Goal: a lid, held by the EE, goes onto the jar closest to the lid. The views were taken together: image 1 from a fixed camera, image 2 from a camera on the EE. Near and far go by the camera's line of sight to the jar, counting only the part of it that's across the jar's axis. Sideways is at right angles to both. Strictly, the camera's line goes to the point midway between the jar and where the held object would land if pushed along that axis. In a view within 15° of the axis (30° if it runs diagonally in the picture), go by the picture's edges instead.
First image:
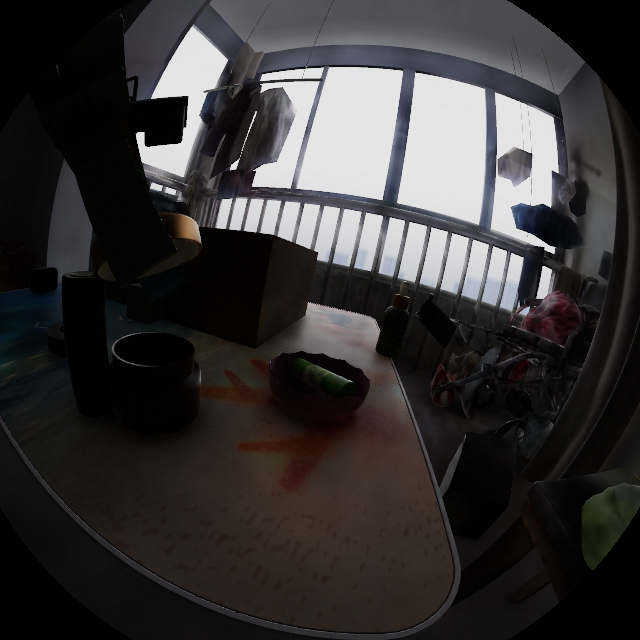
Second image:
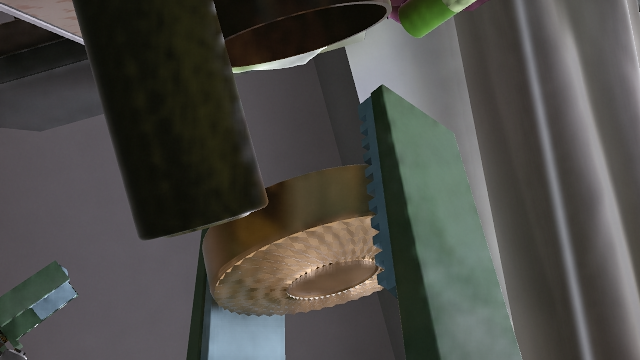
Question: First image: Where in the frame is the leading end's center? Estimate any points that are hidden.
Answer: (148, 262)
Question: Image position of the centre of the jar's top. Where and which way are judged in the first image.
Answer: (153, 346)
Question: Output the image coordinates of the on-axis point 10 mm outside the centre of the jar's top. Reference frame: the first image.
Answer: (153, 328)
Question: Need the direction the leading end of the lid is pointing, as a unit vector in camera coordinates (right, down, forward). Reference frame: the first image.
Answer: [0.27, 0.96, 0.11]
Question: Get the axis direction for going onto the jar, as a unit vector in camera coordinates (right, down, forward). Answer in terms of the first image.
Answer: [-0.20, 0.96, 0.22]
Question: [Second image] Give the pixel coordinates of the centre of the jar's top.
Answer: (295, 37)
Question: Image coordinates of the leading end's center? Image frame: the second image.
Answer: (318, 225)
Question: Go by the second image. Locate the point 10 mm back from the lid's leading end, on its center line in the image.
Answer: (329, 264)
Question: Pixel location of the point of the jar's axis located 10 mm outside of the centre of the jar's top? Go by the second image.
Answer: (307, 79)
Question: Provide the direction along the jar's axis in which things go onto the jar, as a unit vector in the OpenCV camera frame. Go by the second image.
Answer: [-0.26, -0.96, -0.02]
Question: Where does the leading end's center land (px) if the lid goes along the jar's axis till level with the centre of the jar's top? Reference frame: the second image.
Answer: (269, 45)
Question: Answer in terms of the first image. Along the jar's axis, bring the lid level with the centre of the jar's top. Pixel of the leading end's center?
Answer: (144, 350)
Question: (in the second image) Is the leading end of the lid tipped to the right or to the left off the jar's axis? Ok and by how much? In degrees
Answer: Left, 1 degree
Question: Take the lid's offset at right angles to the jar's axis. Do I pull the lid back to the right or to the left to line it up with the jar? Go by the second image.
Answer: right
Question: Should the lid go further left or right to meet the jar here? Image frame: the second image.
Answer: right
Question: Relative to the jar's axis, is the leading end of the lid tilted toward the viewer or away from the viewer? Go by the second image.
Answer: Away
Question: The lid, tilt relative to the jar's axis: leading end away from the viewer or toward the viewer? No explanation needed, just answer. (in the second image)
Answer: Away
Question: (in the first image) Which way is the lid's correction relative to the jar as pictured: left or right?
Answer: Right
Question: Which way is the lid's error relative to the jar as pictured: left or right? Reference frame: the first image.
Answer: Left
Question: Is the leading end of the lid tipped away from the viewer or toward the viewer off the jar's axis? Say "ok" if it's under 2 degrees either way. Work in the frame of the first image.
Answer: Toward
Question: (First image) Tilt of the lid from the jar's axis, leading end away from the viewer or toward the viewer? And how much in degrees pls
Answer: Toward, 22 degrees
